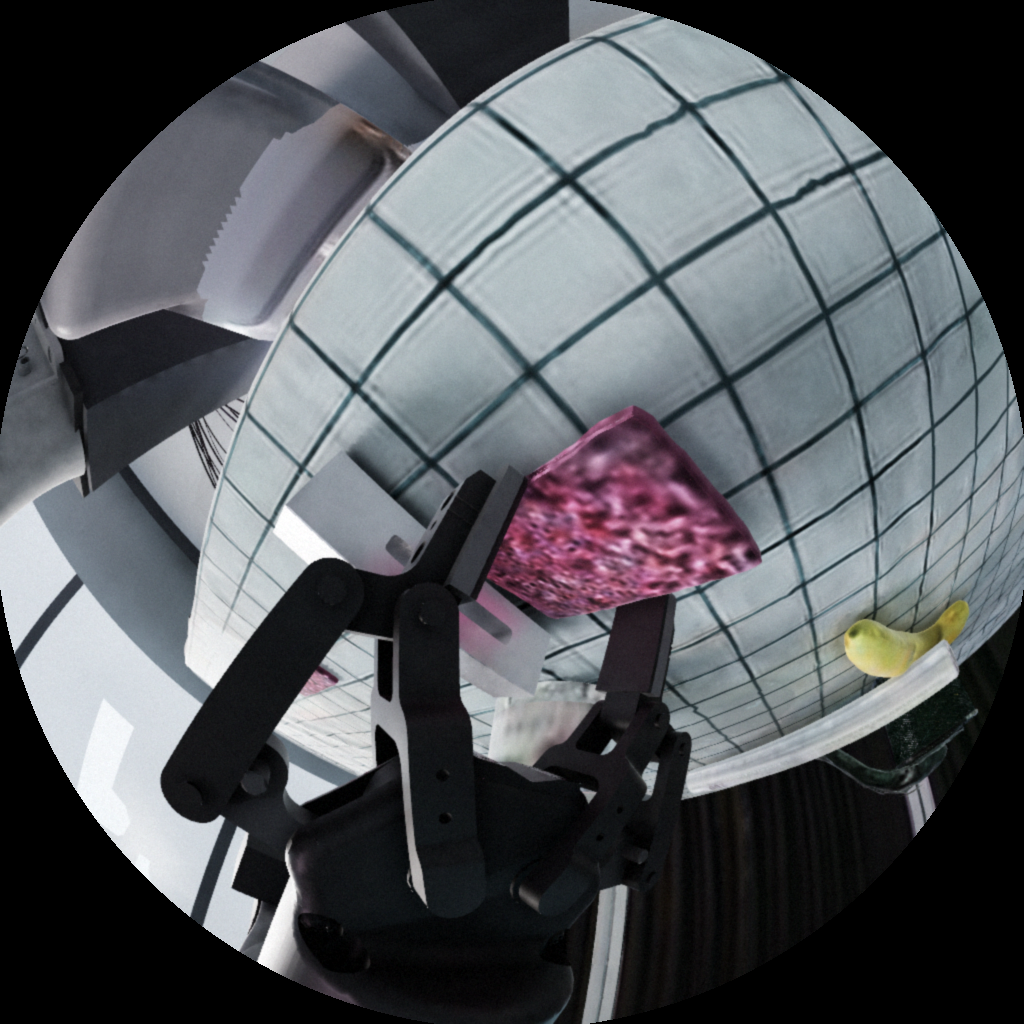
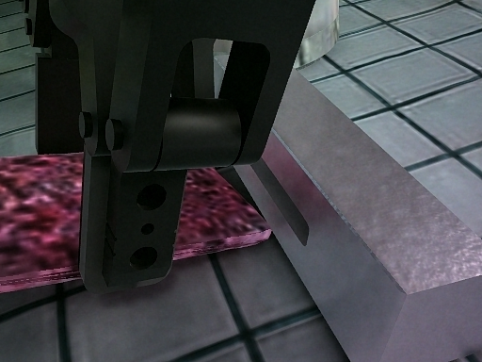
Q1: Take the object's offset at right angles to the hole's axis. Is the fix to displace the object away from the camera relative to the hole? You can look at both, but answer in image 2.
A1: No
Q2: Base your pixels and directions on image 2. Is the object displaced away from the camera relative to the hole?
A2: Yes
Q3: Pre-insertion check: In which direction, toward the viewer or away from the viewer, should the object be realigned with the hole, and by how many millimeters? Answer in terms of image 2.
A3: Toward the viewer, 21.2 mm
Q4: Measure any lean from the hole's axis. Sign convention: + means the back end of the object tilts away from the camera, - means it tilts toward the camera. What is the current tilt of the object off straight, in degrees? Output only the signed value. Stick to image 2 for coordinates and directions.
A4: -10.9
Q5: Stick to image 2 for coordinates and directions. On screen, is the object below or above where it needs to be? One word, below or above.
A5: below
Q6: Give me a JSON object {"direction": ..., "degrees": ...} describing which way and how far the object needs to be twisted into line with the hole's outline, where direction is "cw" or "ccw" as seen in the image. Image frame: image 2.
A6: {"direction": "cw", "degrees": 4.1}
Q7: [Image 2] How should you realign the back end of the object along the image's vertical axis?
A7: Tilt it down
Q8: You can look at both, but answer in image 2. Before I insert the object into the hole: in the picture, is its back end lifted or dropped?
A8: Lifted
